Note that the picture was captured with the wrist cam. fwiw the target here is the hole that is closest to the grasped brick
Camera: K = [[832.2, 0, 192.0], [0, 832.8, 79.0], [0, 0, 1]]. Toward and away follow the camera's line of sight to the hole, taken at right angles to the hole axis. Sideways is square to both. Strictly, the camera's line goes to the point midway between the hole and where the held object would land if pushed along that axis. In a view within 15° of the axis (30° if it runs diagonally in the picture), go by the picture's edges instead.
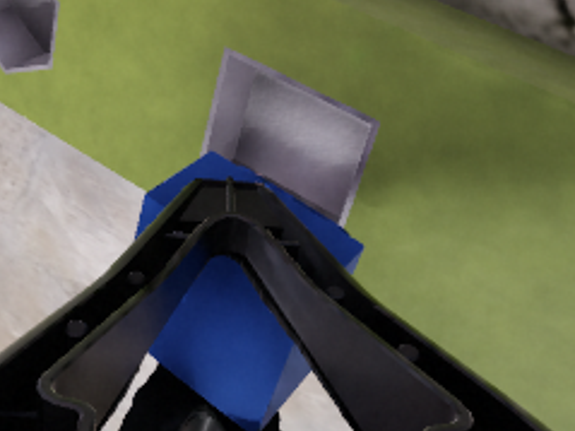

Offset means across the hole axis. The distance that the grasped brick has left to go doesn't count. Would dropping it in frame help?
No

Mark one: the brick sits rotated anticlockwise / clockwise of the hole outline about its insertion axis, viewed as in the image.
clockwise

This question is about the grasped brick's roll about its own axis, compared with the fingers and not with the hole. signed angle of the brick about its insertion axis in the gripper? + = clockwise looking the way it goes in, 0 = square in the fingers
+8°

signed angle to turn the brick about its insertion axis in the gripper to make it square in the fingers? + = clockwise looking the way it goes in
-8°
